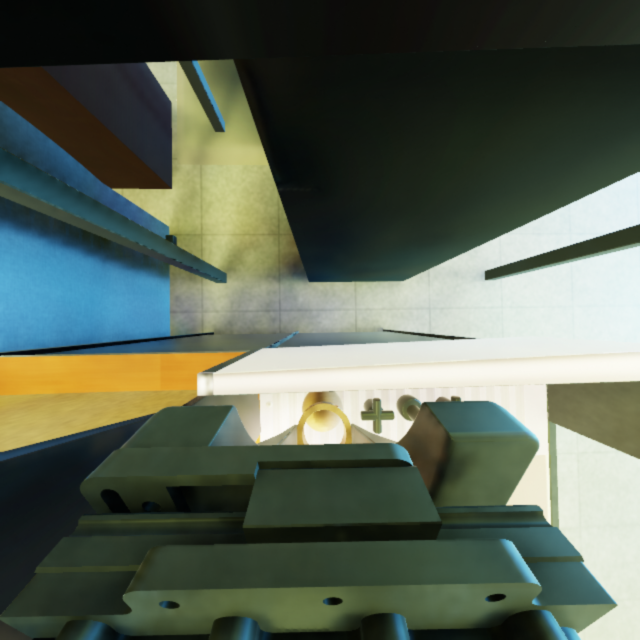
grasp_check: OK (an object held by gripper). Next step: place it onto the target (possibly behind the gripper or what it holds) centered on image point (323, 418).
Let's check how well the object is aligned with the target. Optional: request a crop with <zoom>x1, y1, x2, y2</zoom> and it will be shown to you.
<zoom>280, 390, 380, 490</zoom>
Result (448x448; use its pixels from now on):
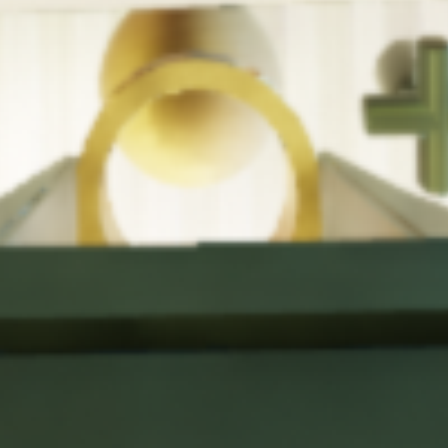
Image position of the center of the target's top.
[194, 128]
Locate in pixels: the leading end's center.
[197, 175]
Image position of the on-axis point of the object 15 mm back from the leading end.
[198, 196]
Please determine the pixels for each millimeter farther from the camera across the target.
5.1
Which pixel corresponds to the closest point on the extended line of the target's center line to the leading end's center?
[198, 173]
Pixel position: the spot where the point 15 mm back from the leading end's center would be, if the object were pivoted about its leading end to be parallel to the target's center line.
[201, 227]
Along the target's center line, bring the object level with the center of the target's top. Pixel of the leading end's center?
[193, 130]
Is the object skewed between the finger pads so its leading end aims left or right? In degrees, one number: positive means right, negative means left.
0
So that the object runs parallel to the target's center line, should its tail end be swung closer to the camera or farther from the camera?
Farther
